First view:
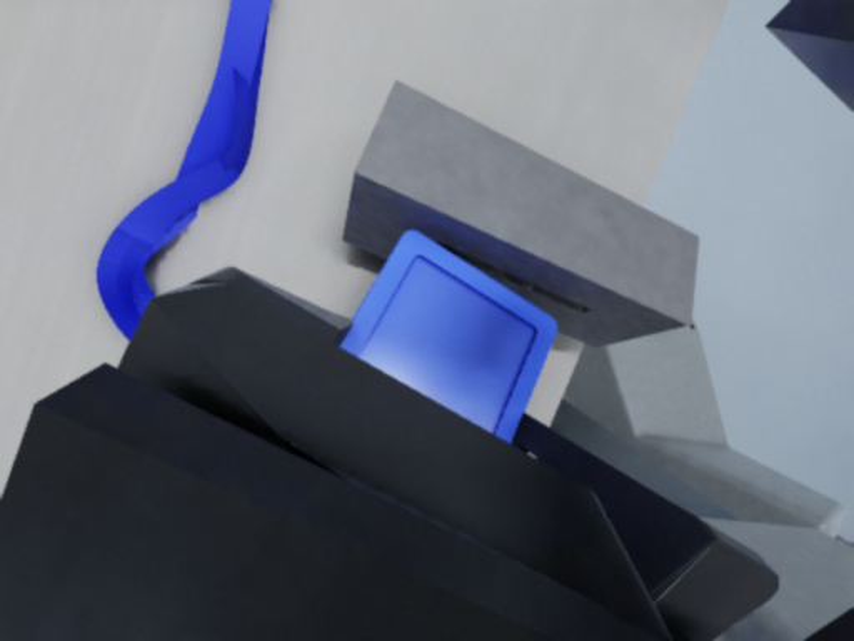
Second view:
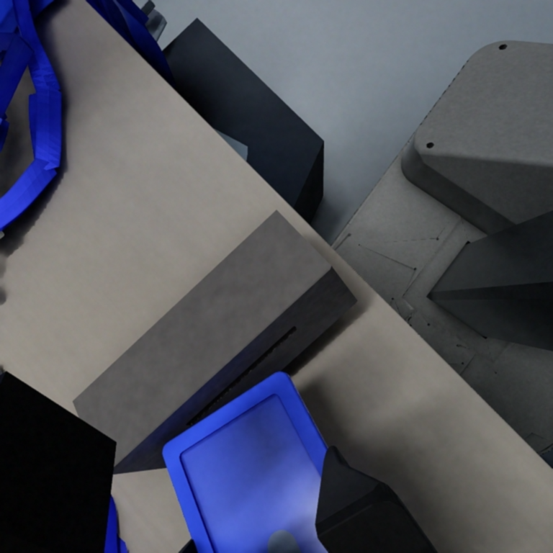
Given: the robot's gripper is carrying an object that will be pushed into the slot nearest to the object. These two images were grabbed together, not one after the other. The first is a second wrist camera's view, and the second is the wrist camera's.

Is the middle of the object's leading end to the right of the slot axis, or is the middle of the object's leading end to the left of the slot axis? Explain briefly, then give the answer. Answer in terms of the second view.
Leading end at (221, 408), slot at (241, 376)
Gap along the axis ≈ 7.4 mm
Pushed straight in, it lands at (213, 395)
Its miss has a component of 33.3 px left
Scale that way ≈ 2.2 px/mm
Offset = 33.3 / 2.2 = 15.1 mm
=> left
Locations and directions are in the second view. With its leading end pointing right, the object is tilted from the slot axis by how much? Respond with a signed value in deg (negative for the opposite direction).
8
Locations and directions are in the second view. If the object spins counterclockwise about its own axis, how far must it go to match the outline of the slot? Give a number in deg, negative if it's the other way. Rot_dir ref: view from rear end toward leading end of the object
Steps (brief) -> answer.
Across its leading end, its midline runs from (163, 445) to (282, 369)
Matched to the slot, that would run from (164, 445) to (281, 369)
So it's rolled about 1° clockwise
=> 1
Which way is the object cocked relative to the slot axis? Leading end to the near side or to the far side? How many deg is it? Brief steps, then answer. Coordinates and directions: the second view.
If it were straight, the object would be seen about 70° from end-on
It's seen about 76° from end-on
Its rear end leans 76 - 70 = 6° to the far side, so its leading end points to the near side
=> near side, 6°
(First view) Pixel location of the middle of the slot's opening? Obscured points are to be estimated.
(514, 279)
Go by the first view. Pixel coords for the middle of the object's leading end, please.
(485, 276)
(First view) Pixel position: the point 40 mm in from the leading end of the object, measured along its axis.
(439, 370)
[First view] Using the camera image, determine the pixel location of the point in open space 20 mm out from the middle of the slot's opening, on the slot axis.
(502, 324)
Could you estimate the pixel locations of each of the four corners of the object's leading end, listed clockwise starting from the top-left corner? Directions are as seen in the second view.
(161, 445), (280, 368), (283, 369), (166, 445)
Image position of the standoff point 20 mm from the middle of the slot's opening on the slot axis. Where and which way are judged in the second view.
(264, 411)
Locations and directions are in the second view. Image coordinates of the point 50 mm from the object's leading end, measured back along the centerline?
(271, 522)
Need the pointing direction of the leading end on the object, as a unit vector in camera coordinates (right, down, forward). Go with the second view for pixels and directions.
[-0.46, -0.77, 0.45]
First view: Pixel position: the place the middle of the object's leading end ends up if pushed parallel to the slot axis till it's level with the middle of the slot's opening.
(490, 260)
